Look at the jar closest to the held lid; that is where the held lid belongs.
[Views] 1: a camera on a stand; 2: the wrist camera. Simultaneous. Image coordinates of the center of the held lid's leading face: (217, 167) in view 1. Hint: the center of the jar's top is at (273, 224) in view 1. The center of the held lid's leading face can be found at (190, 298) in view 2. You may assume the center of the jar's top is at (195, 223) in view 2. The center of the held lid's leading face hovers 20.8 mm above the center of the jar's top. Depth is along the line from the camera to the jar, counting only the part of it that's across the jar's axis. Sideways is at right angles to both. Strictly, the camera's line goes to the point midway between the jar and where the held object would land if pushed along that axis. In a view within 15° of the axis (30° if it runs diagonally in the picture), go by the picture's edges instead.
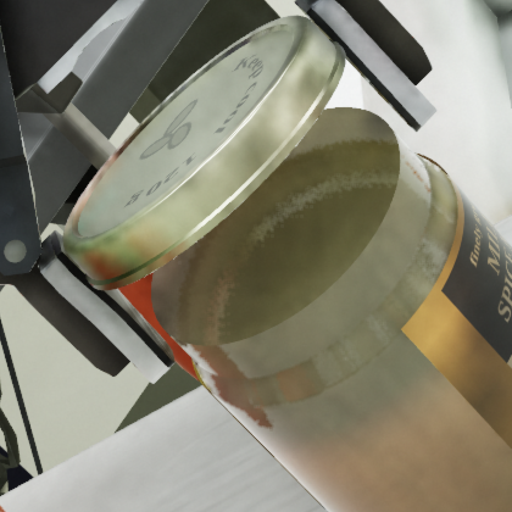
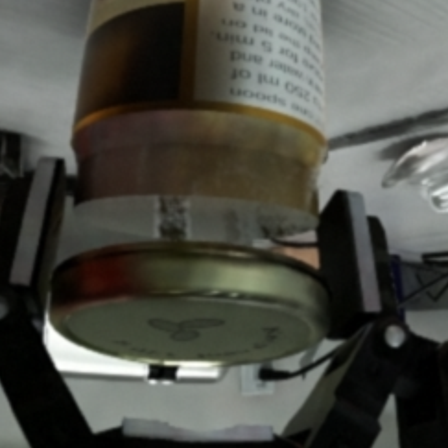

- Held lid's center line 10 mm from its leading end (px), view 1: (186, 135)
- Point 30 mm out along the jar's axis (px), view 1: (193, 138)
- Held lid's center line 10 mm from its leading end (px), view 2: (188, 334)
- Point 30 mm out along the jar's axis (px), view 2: (190, 332)
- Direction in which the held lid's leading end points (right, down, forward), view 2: [0.02, -0.79, 0.62]
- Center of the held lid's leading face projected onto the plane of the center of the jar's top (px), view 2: (193, 223)
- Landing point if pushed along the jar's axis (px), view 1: (272, 226)
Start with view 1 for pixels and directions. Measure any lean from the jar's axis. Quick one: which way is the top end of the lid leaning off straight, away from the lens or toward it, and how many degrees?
Away from the lens, 17.1°
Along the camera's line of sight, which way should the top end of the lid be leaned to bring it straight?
Toward the camera
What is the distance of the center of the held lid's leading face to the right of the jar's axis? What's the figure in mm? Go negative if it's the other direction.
0
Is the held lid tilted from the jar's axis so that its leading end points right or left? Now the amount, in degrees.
Right, 0.8 deg
